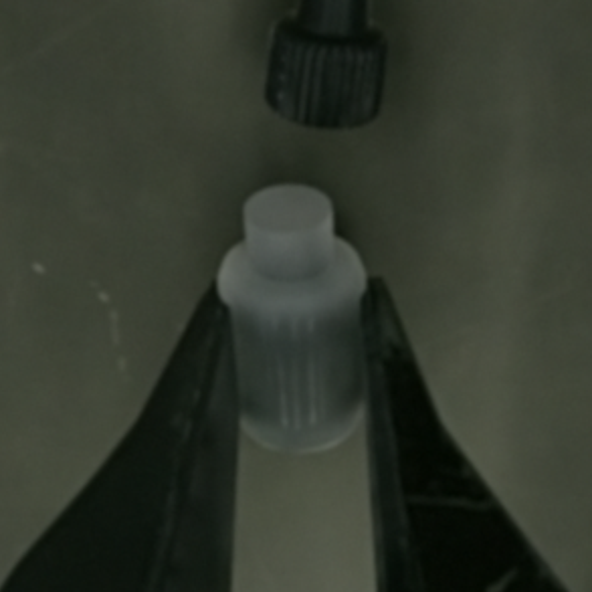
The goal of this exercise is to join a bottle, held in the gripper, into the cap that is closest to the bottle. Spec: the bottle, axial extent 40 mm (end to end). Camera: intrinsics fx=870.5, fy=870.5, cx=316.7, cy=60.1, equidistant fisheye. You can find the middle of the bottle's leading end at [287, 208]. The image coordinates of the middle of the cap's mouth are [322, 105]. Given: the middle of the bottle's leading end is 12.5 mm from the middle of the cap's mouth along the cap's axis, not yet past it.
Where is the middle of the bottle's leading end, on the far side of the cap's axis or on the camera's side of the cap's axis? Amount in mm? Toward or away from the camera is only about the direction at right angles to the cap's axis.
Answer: Camera's side, 7.0 mm
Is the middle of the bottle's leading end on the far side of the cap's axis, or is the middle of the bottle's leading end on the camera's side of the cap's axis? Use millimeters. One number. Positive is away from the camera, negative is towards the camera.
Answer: -7.0
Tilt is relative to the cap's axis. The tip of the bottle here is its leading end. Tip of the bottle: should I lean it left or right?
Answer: Right.
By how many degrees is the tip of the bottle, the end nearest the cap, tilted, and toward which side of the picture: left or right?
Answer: 7.8° to the left
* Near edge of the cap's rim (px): [319, 127]
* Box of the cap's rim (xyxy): [275, 84, 368, 127]
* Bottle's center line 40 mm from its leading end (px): [299, 411]
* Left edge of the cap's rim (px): [274, 99]
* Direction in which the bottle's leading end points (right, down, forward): [-0.03, -0.91, -0.40]
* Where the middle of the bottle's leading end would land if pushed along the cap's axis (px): [296, 126]
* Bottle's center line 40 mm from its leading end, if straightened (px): [265, 411]
